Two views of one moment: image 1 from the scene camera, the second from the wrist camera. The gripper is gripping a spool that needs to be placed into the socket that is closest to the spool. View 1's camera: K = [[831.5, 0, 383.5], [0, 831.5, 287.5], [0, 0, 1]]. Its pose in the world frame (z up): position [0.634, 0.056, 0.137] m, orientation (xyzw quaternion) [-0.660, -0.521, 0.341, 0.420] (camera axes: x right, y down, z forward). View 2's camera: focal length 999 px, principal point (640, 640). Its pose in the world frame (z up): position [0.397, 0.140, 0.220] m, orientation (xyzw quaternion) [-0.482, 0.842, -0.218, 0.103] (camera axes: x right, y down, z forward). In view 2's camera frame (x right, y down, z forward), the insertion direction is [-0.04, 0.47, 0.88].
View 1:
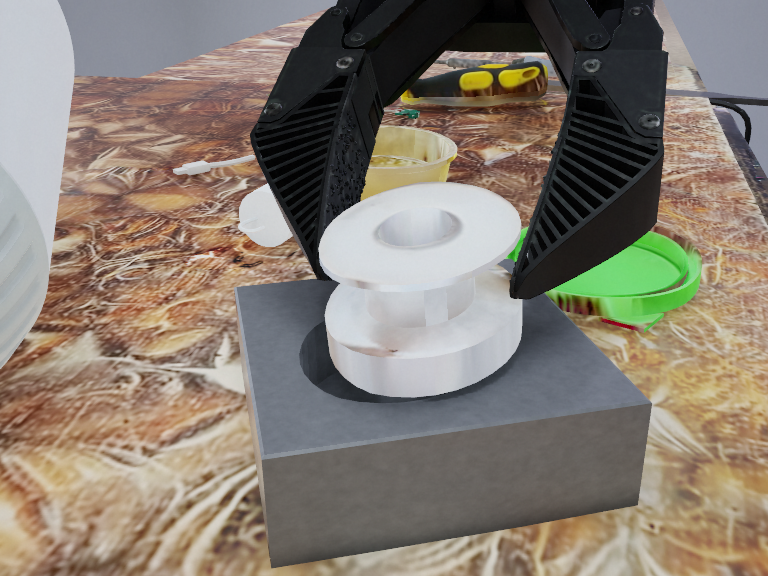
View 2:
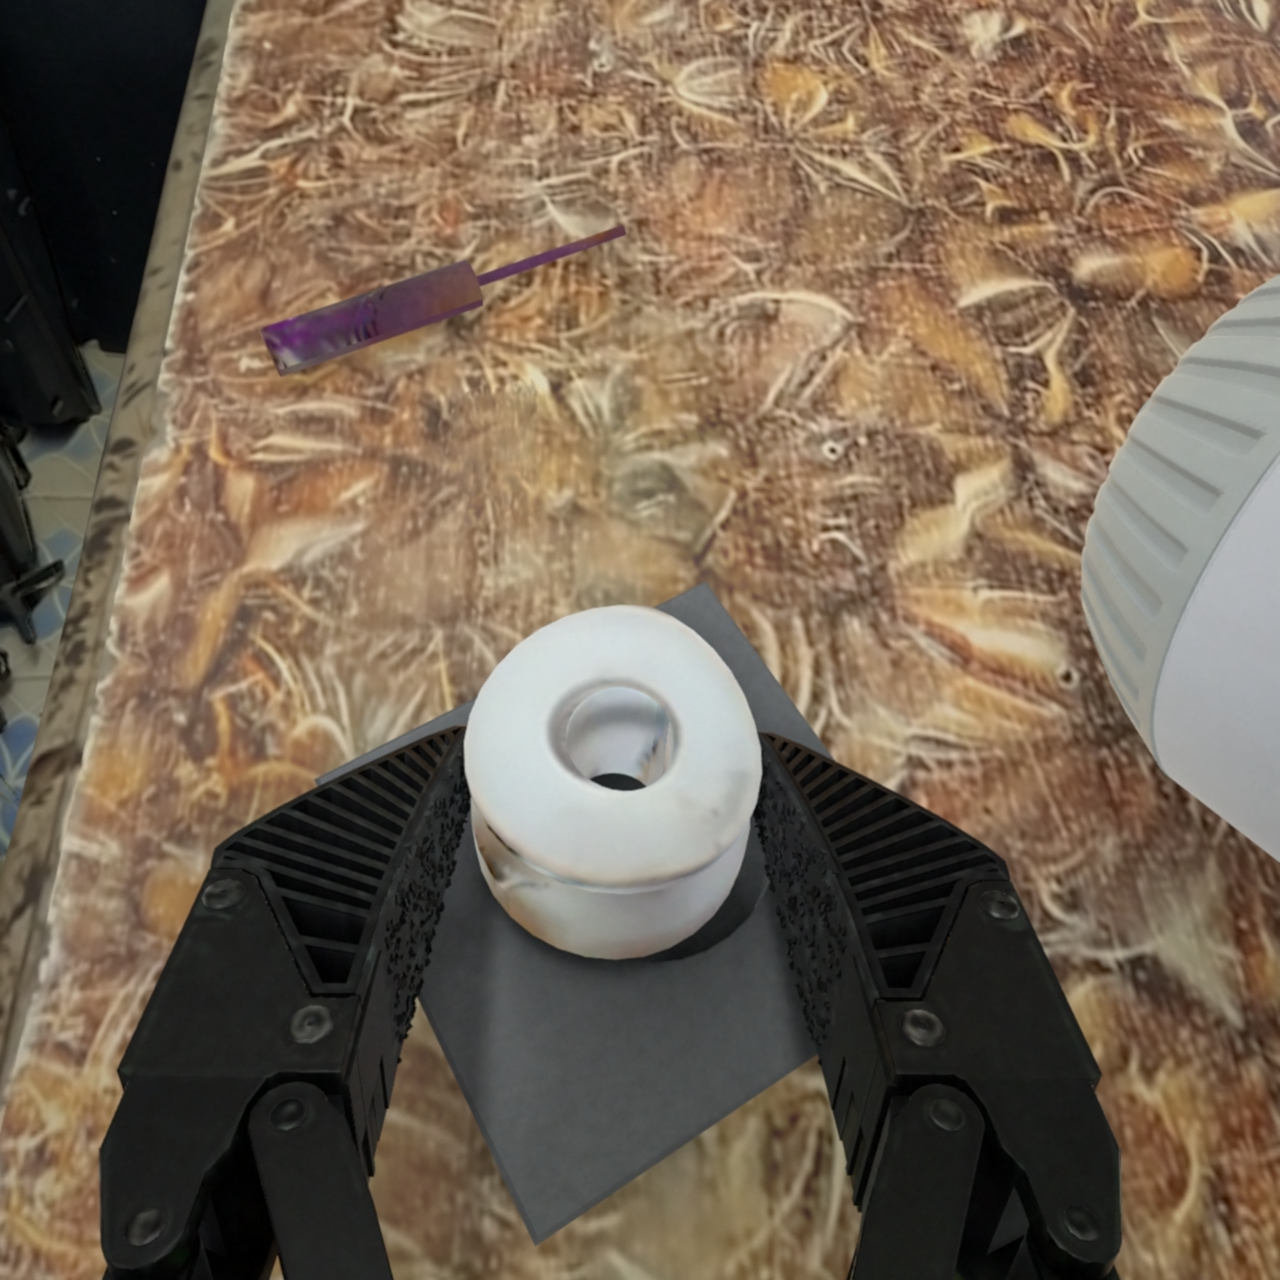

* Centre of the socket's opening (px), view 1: (391, 348)
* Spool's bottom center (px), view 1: (420, 331)
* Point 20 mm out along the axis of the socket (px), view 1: (391, 279)
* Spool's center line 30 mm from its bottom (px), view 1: (413, 231)
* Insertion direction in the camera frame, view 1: [0.01, 0.91, 0.41]
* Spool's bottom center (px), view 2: (615, 816)
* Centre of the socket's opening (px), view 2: (651, 816)
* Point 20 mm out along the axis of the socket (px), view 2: (657, 781)
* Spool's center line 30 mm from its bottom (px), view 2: (621, 734)
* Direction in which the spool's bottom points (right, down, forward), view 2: [-0.06, 0.60, 0.80]
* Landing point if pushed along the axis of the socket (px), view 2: (614, 825)
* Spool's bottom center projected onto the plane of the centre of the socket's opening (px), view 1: (420, 348)
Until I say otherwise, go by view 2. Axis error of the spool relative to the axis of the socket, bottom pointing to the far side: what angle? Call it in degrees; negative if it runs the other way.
-9
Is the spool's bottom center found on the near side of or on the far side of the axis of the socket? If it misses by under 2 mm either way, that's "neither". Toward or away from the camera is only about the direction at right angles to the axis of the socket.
Near side
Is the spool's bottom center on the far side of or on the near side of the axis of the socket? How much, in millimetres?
Near side, 2.5 mm
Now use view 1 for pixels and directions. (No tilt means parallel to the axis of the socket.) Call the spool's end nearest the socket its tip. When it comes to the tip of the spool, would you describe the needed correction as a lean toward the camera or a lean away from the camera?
Toward
